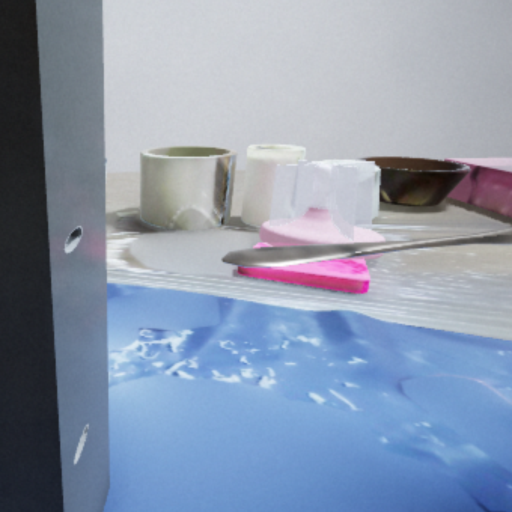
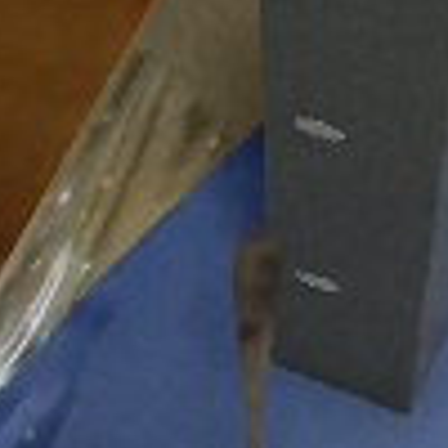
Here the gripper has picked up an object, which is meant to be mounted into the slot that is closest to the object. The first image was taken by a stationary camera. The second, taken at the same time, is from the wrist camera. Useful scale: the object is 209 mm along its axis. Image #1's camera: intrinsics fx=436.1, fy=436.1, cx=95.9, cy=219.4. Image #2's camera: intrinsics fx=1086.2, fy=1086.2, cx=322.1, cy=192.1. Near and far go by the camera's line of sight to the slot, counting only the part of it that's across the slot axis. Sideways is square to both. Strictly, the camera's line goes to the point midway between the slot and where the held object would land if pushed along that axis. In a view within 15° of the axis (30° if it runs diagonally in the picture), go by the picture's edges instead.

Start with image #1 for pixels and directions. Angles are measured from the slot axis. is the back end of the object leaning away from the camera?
yes
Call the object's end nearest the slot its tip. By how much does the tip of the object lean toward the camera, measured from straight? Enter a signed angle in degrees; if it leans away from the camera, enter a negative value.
25°
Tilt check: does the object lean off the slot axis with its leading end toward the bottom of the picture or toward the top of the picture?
down
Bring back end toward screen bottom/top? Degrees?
Toward screen bottom, 8°
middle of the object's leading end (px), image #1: [223, 260]
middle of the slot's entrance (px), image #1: [74, 239]
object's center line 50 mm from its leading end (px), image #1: [437, 241]
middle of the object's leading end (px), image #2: [256, 227]
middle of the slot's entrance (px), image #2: [319, 129]
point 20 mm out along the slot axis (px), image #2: [279, 188]
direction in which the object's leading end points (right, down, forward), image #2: [-0.03, -0.73, 0.68]
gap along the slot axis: 30.2 mm
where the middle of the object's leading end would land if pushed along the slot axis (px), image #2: [318, 136]
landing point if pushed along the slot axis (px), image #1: [73, 249]
